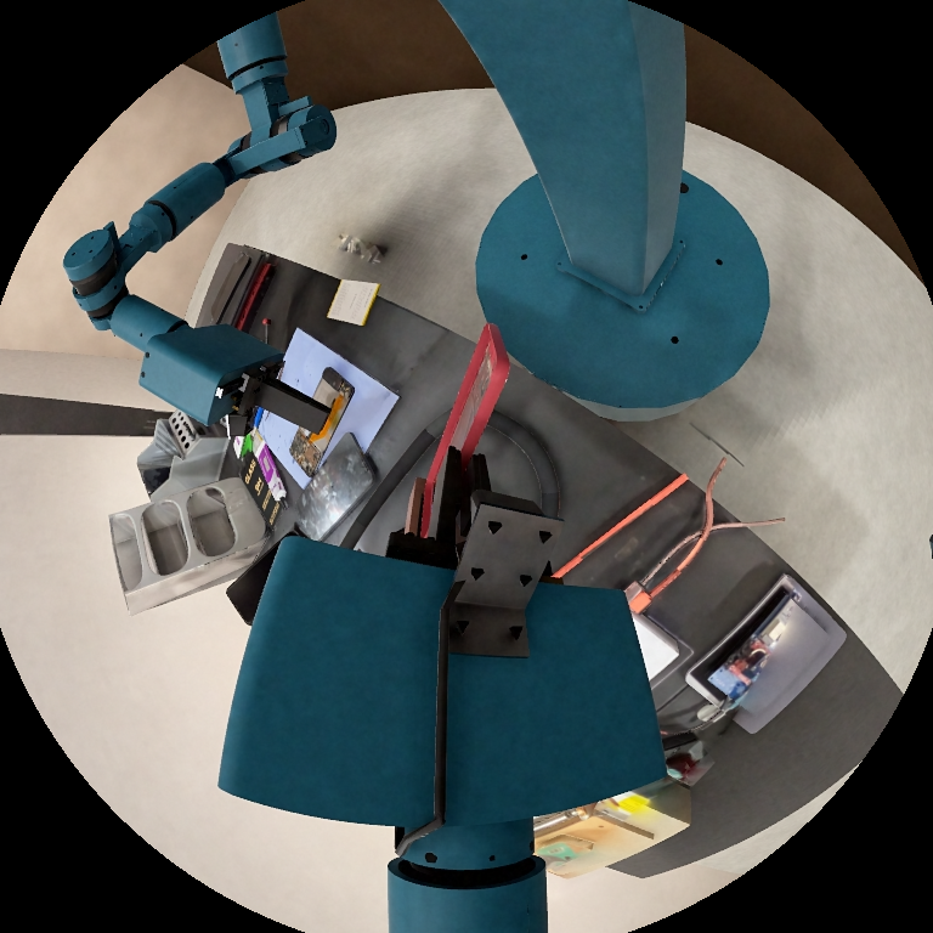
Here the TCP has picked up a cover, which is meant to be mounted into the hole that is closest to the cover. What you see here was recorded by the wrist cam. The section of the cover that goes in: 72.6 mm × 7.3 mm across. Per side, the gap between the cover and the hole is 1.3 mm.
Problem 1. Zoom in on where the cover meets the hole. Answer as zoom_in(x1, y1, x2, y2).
zoom_in(240, 290, 640, 690)
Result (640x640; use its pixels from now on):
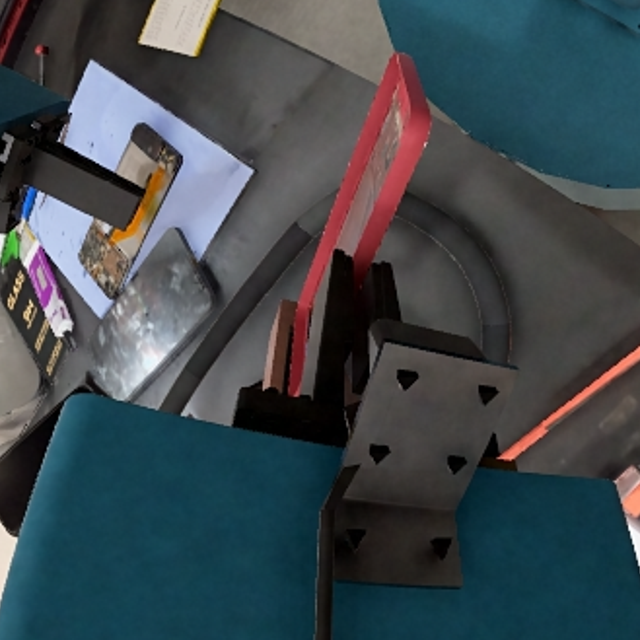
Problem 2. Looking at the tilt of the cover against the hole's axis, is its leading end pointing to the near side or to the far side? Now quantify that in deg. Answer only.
1.2° to the near side
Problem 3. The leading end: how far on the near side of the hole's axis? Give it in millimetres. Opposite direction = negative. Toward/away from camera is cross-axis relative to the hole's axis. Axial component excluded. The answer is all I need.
-10
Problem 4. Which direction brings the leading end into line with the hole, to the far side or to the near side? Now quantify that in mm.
10 mm to the near side
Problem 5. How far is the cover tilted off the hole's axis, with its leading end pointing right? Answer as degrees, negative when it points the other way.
-0.5
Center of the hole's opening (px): [293, 388]
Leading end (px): [298, 359]
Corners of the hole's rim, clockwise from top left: [290, 332], [307, 336], [297, 455], [276, 451]
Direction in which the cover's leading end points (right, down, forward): [-0.33, 0.72, 0.61]
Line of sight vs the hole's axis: 37.8°
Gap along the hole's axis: 10 mm
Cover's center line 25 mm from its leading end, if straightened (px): [310, 326]
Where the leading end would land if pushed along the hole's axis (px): [293, 371]
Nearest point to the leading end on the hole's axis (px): [298, 376]
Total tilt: 1.3°
